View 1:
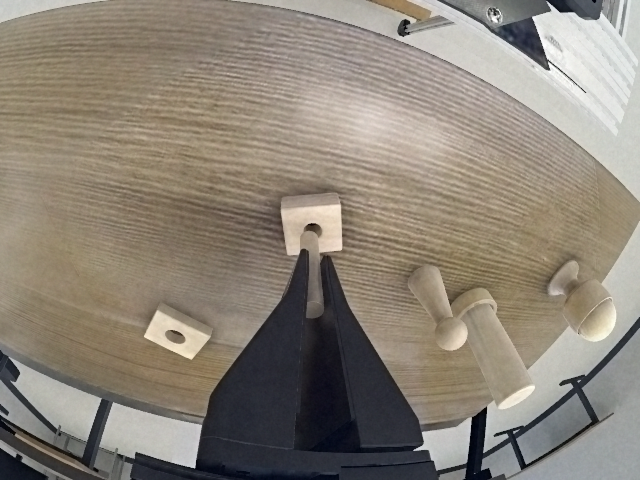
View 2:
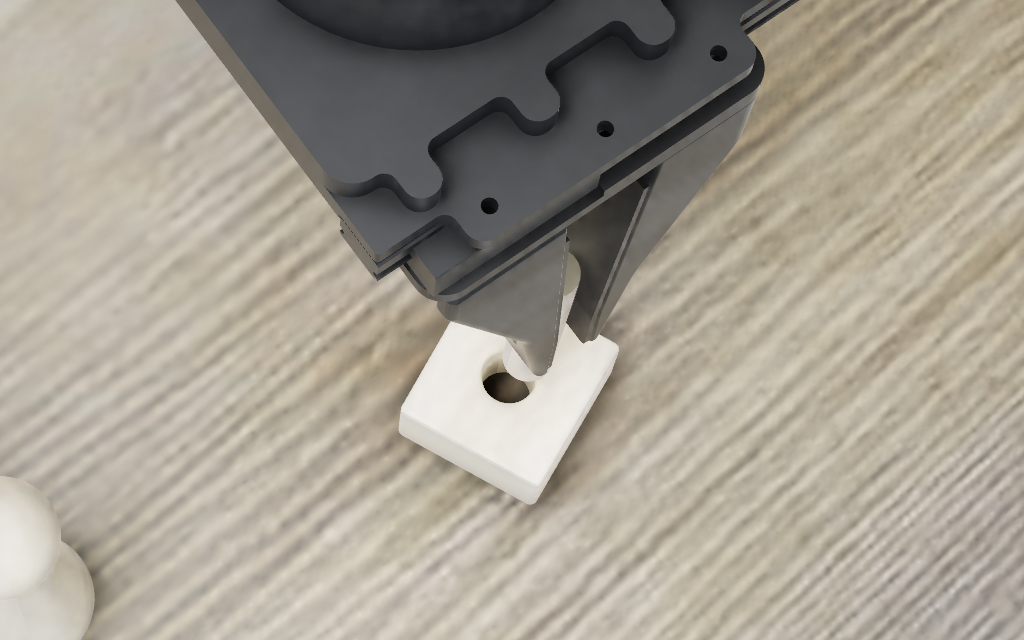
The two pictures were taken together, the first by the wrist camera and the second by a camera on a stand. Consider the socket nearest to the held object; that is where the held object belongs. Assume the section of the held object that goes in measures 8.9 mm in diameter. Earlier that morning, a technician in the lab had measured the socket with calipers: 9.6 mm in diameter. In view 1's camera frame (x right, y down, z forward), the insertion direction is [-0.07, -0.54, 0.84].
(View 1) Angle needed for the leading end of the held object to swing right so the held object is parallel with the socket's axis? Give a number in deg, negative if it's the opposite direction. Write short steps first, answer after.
Leading end at (309, 237)
30 mm back along its center line: (310, 277)
If it were straight, that would be at (311, 277)
The difference has a component of 1.0 px left
At about 2.46 px/mm, that's 1.0 / 2.46 = 0.4 mm
Its tail end leans asin(0.4 / 30) = 1° that way, so its leading end points right
Answer: -1
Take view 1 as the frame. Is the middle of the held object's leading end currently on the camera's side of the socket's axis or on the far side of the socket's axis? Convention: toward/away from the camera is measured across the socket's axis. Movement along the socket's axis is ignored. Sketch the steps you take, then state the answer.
View 1: leading end at (309, 237), socket at (312, 231)
View 2: leading end at (527, 358), socket at (509, 375)
Let g be the gap along the axis, d the offset away from view 1's camera, and s the offset to the right in view 1
s ≈ -2.1 mm
In view 1 it looks 2.8 mm out along the axis: 0.52 g + 0.85 d + 0.01 s = 2.8
In view 2 it looks 2.4 mm across the axis (right is positive): -0.96 d - 0.28 s = 2.4
Solving: g = 8.5 mm, d = -1.9 mm
Answer: camera's side
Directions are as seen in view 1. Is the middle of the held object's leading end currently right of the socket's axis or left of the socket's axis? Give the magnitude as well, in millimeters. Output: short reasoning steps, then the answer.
Leading end at (309, 237), socket at (312, 231)
Gap along the axis ≈ 8.5 mm
Pushed straight in, it lands at (308, 229)
Its miss has a component of 4.1 px left
Scale that way ≈ 1.94 px/mm
Offset = 4.1 / 1.94 = 2.1 mm
Answer: left, 2.1 mm
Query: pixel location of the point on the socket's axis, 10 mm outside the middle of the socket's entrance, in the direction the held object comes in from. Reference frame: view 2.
(512, 360)
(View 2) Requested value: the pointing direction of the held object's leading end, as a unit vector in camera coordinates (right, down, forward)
[-0.07, 0.30, 0.95]
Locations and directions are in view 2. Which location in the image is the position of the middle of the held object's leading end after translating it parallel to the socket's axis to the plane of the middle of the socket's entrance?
(524, 371)
